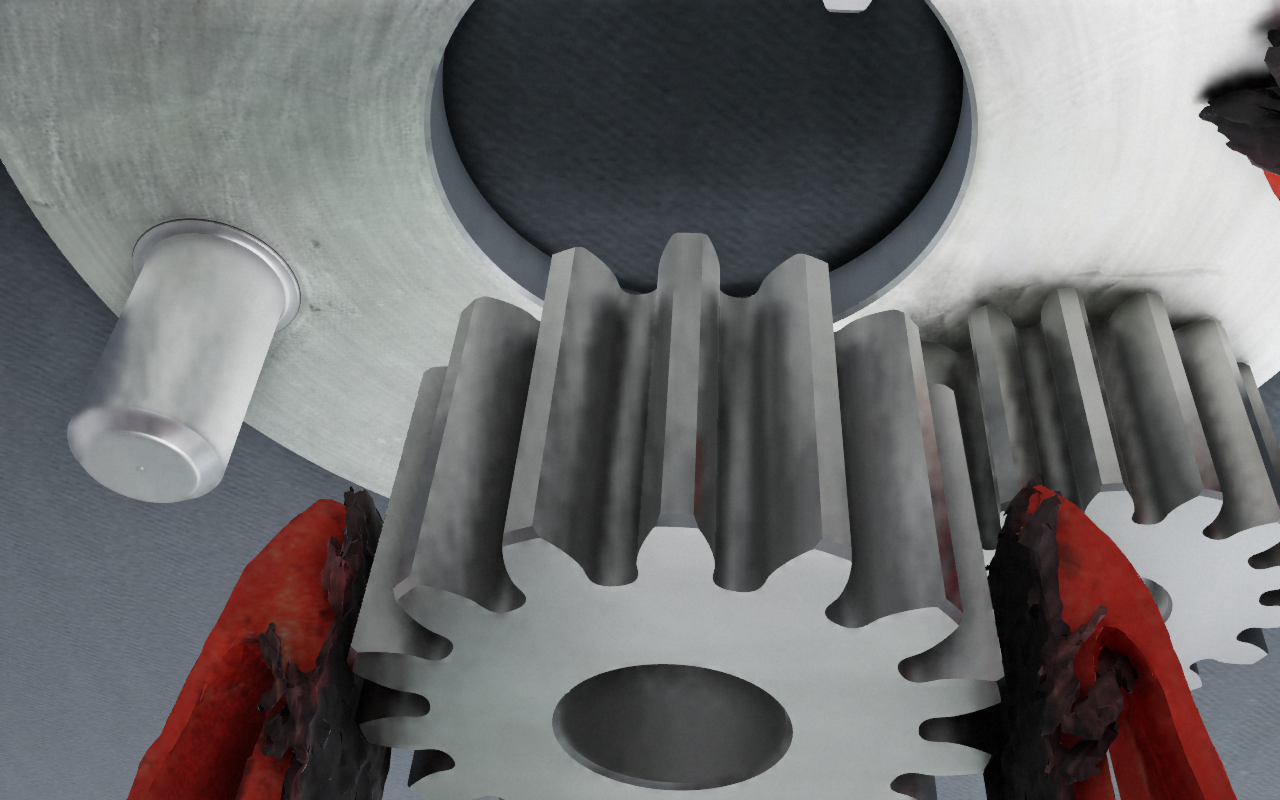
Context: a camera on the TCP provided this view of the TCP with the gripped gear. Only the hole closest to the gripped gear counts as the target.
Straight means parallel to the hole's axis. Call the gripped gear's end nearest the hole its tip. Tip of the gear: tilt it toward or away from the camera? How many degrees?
Toward, 5°

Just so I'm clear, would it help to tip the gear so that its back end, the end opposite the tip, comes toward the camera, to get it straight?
No

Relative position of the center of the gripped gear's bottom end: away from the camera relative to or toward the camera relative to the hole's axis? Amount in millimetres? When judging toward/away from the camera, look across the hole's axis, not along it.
away, 3.3 mm

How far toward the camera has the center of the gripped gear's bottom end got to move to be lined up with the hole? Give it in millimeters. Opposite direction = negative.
+3.3
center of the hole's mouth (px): [696, 162]
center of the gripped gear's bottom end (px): [684, 444]
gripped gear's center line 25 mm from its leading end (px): [672, 723]
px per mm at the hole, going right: 10.6
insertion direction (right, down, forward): [0.06, -0.76, 0.65]
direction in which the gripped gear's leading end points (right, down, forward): [0.06, -0.70, 0.71]
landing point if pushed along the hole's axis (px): [696, 190]
